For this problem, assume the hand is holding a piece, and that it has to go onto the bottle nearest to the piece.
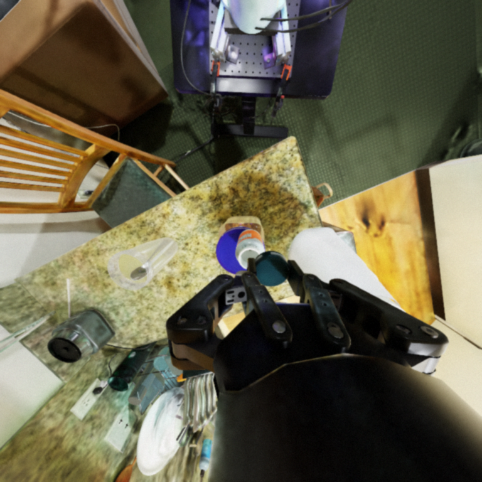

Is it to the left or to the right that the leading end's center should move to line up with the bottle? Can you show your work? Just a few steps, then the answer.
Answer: Leading end at [269, 265], bottle at [250, 259]
Gap along the axis ≈ 56.0 mm
Pushed straight on, it lands at [265, 248]
Its miss has a component of 16.2 px to the right
Scale that way ≈ 0.66 px/mm
Offset = 16.2 / 0.66 = 24.5 mm
So: left

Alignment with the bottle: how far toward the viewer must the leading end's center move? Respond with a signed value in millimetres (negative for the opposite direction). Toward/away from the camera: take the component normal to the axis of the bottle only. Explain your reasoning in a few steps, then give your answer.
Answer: Leading end at [269, 265], bottle at [250, 259]
Gap along the axis ≈ 56.0 mm
Pushed straight on, it lands at [265, 248]
Its miss has a component of 8.7 px toward the viewer
Scale that way ≈ 0.61 px/mm
Offset = 8.7 / 0.61 = 14.3 mm
So: -14.3

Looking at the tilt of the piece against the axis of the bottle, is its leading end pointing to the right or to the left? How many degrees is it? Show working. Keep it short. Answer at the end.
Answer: Leading end at [269, 265]
10 mm back along its center line: [271, 270]
If it were straight, that would be at [271, 269]
The difference has a component of 0.0 px to the right
At about 0.94 px/mm, that's 0.0 / 0.94 = 0.0 mm
Its back end leans asin(0.0 / 10) = 0° that way
So: 0 deg
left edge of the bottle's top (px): [238, 260]
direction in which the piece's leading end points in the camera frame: [0.04, -0.42, 0.91]
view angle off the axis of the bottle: 24 deg
